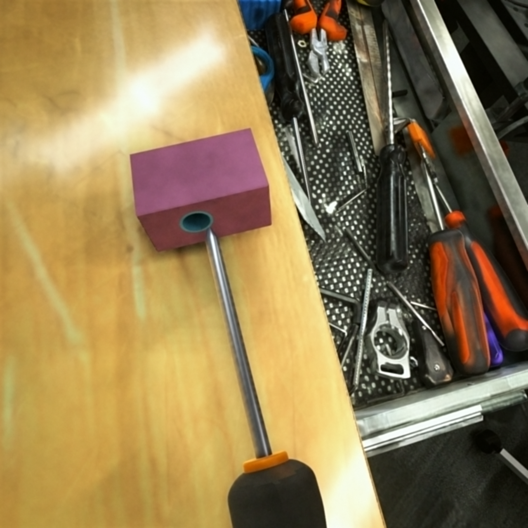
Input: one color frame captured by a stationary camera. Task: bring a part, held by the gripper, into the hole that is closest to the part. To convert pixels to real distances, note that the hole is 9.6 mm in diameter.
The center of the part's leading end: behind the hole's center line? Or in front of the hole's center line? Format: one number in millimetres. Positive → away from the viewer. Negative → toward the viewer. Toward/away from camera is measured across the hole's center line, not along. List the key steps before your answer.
Leading end at (209, 228), hole at (196, 222)
Gap along the axis ≈ 6.2 mm
Pushed straight in, it lands at (206, 213)
Its miss has a component of 6.6 px toward the viewer
Scale that way ≈ 1.82 px/mm
Offset = 6.6 / 1.82 = 3.6 mm
Answer: -3.6
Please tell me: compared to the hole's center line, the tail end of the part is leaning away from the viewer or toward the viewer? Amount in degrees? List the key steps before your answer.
If it were straight, the part would be seen about 54° from end-on
It's seen about 61° from end-on
Its tail end leans 61 - 54 = 7° away from the viewer, so its leading end points toward the viewer
Answer: Away, 7°
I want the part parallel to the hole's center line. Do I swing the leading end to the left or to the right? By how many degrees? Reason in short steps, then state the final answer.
Leading end at (209, 228)
50 mm back along its center line: (245, 382)
If it were straight, that would be at (241, 379)
The difference has a component of 4.1 px to the right
At about 3.69 px/mm, that's 4.1 / 3.69 = 1.1 mm
Its tail end leans asin(1.1 / 50) = 1° that way, so its leading end points to the left
Answer: Right, 1°
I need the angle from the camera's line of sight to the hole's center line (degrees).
53°
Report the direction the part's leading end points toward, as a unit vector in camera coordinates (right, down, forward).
[-0.26, -0.89, 0.37]
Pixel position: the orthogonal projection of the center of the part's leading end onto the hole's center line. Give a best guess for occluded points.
(199, 236)
